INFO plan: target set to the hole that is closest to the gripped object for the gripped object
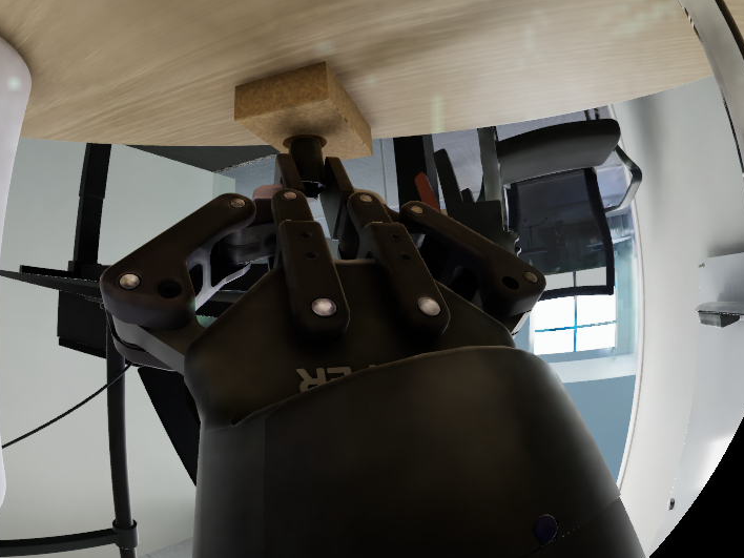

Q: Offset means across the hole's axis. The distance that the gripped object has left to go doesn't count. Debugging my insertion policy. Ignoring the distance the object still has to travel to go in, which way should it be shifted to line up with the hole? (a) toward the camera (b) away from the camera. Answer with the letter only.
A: b
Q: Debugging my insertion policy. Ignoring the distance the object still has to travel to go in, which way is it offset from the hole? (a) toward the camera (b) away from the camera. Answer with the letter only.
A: a
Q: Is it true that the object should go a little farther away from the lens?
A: Yes
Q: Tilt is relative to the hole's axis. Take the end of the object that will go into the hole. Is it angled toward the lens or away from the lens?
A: Away from the lens
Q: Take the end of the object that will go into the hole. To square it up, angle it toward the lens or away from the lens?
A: Toward the lens
